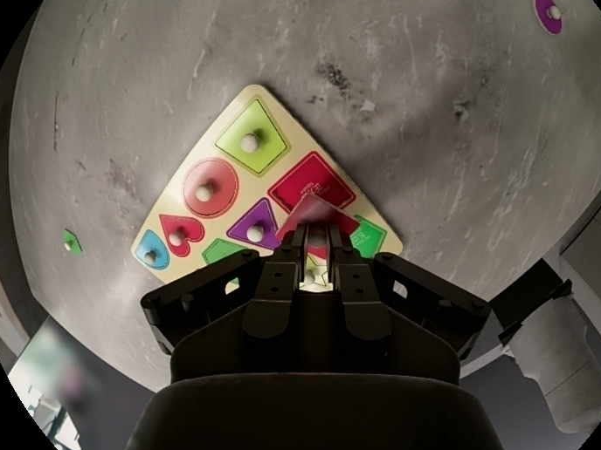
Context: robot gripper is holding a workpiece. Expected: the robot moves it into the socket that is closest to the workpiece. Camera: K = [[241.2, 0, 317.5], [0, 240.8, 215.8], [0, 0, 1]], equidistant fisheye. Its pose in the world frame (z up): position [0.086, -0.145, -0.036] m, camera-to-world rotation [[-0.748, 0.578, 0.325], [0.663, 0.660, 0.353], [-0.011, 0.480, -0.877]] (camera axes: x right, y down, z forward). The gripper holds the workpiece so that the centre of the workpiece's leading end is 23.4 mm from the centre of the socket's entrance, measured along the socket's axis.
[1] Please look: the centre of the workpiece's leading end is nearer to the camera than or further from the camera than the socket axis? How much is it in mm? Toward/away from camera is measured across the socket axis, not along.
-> 13.6 mm further
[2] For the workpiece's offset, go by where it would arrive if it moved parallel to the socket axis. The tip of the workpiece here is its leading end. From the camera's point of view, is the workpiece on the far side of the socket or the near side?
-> The far side
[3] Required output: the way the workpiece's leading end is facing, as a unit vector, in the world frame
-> [-0.10, -0.12, -0.99]
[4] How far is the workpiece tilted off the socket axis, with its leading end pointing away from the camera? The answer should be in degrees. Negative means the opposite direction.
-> -9
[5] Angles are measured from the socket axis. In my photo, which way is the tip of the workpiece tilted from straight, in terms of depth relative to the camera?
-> Toward the camera
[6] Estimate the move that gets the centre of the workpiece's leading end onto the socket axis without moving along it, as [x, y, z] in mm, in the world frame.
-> [-5.8, -13.3, 0.0]
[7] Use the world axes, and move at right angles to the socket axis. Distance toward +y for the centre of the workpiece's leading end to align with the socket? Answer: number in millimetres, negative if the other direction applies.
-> -13.3
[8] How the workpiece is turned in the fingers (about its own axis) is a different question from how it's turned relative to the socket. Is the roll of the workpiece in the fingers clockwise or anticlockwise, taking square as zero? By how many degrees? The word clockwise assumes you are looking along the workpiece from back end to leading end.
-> 32° clockwise
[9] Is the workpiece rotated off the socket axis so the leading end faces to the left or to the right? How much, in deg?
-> 1° left
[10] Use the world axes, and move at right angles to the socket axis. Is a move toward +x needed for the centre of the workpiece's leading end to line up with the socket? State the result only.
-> No
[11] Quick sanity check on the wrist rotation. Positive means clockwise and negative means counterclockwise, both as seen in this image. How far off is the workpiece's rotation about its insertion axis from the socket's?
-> -15°
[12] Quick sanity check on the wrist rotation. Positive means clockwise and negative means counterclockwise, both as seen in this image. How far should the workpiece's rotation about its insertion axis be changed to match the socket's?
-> 15°
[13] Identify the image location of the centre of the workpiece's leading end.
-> [317, 227]
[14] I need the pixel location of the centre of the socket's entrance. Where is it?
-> [311, 194]
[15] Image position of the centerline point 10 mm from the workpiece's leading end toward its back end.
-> [317, 237]
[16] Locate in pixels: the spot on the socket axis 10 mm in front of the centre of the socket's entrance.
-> [311, 200]
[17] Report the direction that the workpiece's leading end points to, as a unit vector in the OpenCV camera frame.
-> [0.01, -0.61, 0.79]
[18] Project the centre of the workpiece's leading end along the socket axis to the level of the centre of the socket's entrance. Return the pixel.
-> [317, 211]
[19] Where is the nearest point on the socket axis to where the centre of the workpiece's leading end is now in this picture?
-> [310, 209]
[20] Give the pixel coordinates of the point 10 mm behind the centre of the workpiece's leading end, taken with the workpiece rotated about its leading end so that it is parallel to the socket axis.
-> [317, 235]
